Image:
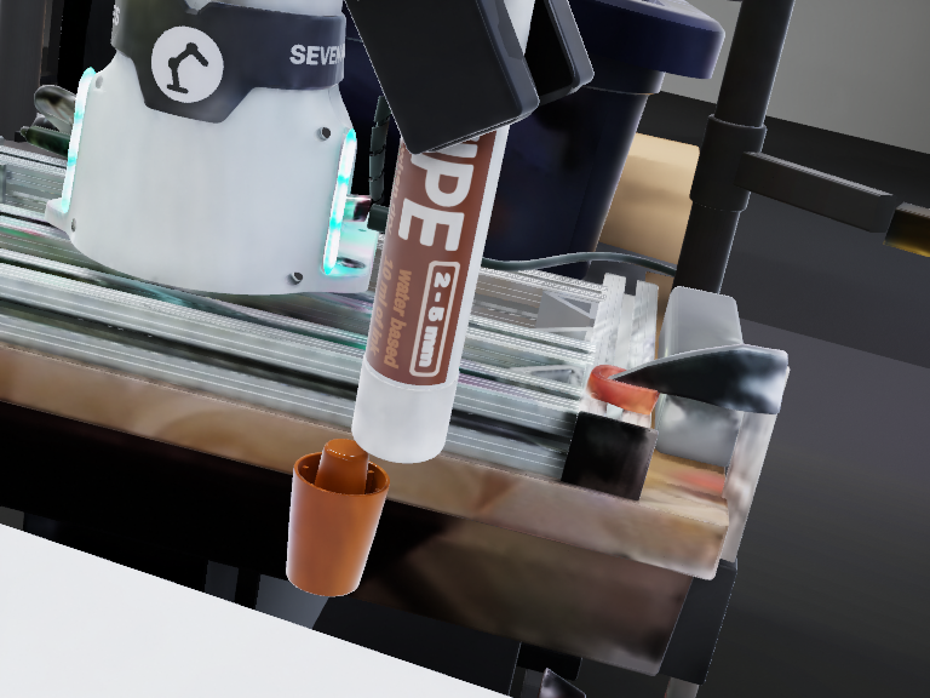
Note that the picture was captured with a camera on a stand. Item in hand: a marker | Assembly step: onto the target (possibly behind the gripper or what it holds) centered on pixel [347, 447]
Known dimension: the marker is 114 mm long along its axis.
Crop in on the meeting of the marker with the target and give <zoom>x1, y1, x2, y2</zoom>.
<zoom>210, 270, 480, 540</zoom>
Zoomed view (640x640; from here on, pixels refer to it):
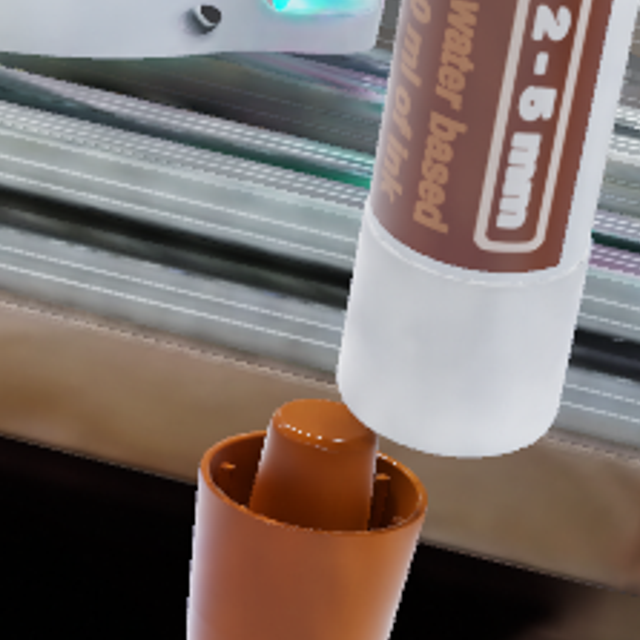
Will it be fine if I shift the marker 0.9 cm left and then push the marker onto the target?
Not yet. Swing the marker's upper end 11 degrees away from the camera, pivoting on its bottom. Then make that move, and slide it straight on.
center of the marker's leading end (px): (447, 392)
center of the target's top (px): (326, 418)
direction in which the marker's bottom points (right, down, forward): [-0.18, 0.85, 0.50]
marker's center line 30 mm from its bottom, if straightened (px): (517, 40)
